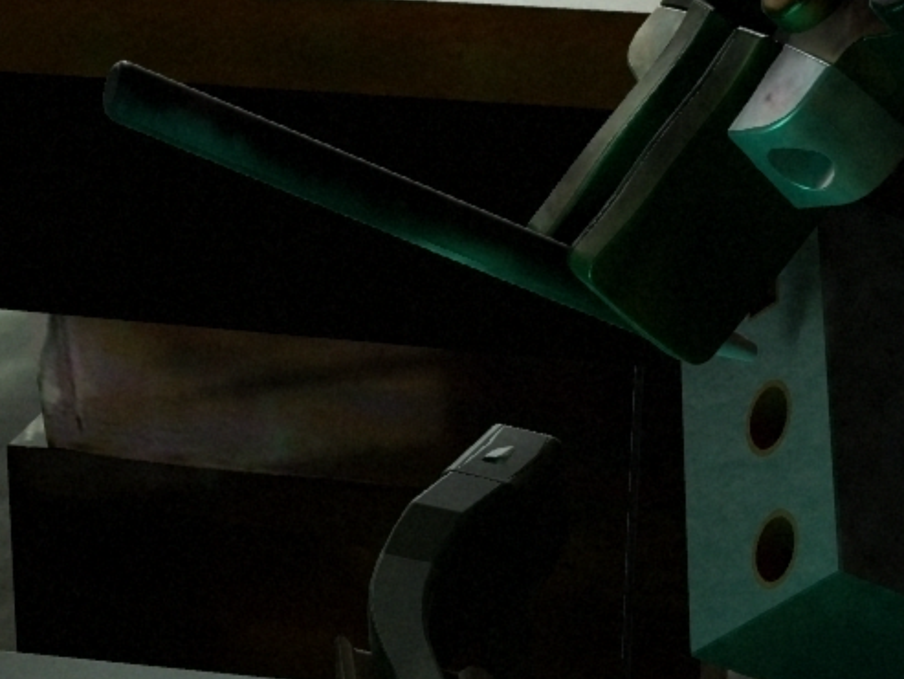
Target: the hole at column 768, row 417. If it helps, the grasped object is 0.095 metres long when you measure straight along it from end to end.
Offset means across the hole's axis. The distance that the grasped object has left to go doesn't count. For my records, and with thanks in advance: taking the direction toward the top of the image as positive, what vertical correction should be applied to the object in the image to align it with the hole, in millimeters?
-7 mm
